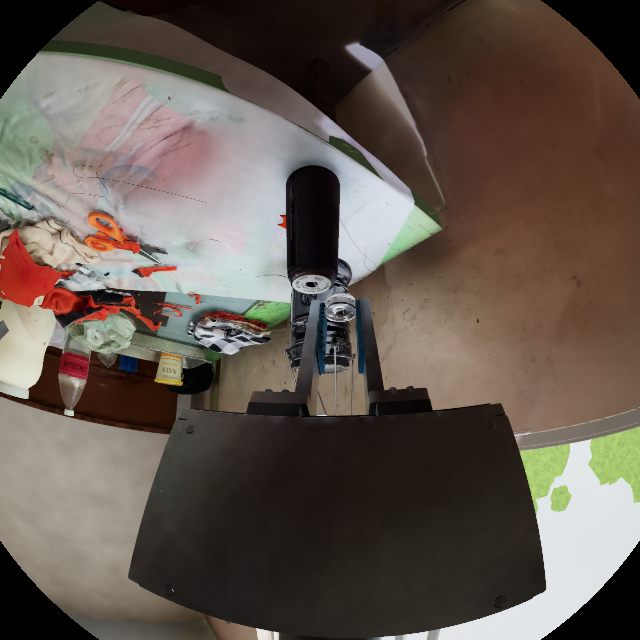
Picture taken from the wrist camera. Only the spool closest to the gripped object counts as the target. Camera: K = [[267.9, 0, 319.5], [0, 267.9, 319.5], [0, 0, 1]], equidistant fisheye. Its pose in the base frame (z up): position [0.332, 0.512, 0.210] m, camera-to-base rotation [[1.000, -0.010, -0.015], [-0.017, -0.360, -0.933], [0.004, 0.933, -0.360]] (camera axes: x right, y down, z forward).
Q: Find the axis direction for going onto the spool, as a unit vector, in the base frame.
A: [0.00, 0.00, -1.00]
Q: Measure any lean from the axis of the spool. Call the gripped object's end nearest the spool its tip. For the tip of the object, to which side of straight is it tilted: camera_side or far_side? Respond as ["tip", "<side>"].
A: ["tip", "far_side"]
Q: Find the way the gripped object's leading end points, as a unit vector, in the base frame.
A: [0.02, -0.21, -0.98]
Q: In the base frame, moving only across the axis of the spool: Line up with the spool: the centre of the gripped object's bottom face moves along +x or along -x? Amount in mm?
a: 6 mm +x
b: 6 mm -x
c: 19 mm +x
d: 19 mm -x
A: d
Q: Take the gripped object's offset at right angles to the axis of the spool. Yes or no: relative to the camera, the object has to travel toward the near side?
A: No
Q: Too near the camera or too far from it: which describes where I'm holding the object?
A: Too near the camera.
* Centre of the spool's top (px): [312, 284]
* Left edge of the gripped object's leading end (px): [324, 301]
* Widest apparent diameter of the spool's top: 44 px
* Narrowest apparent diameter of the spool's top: 21 px
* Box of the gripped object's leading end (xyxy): [324, 291, 355, 310]
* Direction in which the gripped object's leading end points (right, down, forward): [0.02, -0.84, 0.54]
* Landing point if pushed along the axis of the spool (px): [339, 280]
